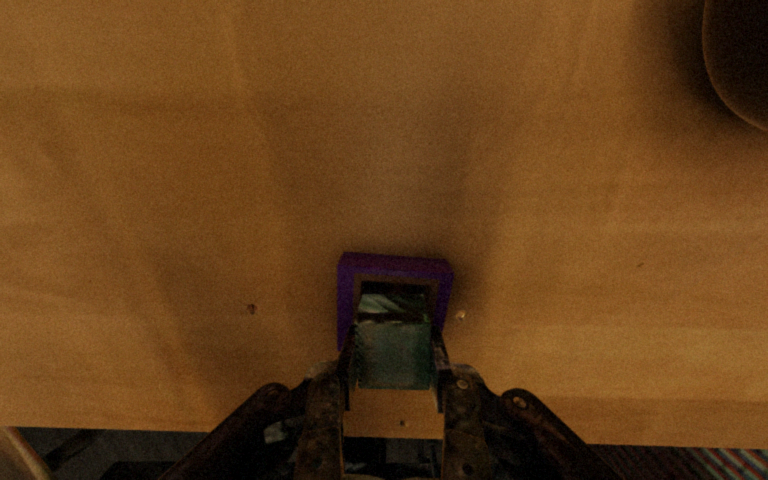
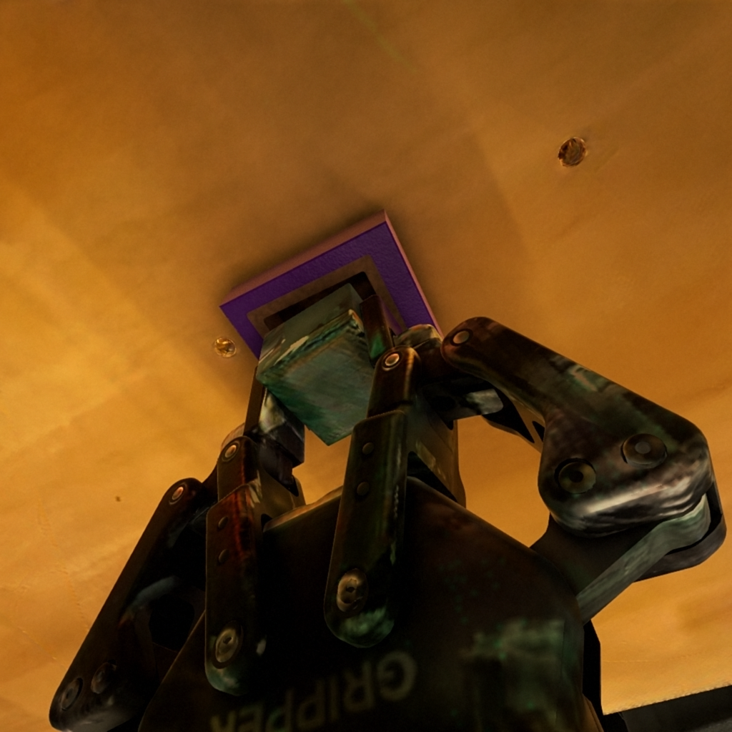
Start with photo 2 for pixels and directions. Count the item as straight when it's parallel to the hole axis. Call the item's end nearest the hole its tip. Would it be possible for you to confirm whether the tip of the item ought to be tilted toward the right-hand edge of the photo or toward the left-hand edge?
It ought to be tilted toward the right-hand edge.

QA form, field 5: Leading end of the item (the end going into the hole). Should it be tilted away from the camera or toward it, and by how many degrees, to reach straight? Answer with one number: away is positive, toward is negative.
5°

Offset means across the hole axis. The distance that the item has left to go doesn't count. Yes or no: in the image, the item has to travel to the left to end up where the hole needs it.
No

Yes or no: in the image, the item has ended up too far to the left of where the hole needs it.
Yes

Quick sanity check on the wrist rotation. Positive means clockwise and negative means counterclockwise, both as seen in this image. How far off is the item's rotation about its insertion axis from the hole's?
-6°

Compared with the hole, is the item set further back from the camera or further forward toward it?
Further forward

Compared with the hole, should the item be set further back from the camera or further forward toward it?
Further back

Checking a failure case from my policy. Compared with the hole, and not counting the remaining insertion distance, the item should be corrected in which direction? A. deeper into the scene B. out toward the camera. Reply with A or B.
A
